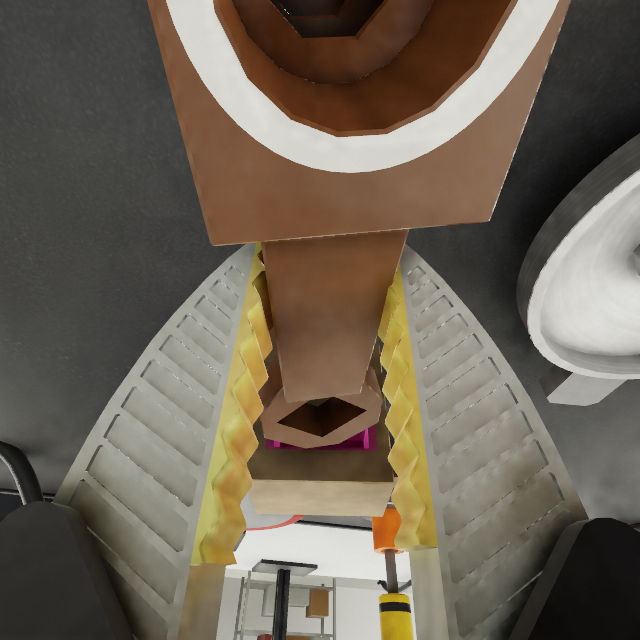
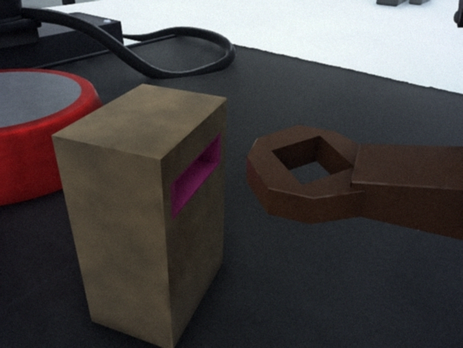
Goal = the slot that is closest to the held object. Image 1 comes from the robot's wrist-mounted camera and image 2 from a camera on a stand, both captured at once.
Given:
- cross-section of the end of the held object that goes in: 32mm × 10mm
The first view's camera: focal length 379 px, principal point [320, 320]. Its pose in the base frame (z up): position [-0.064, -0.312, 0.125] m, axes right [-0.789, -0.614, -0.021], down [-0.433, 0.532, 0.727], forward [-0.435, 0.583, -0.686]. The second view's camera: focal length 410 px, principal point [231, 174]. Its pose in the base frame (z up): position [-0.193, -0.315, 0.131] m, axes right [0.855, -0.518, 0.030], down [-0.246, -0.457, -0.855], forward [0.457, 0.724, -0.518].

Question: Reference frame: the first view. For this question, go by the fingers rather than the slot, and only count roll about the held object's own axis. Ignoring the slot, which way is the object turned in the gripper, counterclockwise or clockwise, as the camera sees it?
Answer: It's turned counterclockwise in the gripper.

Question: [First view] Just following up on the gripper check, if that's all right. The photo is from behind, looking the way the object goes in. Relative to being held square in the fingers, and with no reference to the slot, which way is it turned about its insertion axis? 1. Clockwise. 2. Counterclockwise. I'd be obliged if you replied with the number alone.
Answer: 2

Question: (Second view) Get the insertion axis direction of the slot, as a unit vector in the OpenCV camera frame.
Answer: [-0.94, -0.21, 0.29]

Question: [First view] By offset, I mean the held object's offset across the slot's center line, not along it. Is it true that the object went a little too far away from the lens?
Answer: No

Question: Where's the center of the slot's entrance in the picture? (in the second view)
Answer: [198, 172]

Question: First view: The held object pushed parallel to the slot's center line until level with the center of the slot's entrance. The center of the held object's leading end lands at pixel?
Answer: [320, 455]

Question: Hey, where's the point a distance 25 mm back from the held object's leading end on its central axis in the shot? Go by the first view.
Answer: [319, 385]

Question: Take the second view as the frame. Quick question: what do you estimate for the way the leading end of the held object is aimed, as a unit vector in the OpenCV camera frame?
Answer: [-0.94, -0.20, 0.29]

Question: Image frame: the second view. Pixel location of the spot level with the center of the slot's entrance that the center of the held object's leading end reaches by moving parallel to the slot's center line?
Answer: [198, 149]

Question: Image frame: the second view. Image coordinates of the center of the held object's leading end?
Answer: [251, 160]

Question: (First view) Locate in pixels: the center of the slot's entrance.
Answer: [321, 432]

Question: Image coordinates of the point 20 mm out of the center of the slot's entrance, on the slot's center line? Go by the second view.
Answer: [256, 185]

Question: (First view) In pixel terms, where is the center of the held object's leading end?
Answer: [319, 431]

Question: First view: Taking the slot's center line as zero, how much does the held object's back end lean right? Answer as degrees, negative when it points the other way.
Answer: 0.1

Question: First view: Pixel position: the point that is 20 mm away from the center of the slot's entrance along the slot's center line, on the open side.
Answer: [321, 403]

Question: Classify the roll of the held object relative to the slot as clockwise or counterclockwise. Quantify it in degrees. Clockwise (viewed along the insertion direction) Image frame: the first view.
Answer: 9.6° counterclockwise

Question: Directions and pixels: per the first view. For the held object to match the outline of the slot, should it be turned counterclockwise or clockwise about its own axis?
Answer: clockwise

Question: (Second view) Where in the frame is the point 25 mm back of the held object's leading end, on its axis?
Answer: [333, 176]

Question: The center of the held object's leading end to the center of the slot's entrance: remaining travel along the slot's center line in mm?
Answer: 17.8 mm
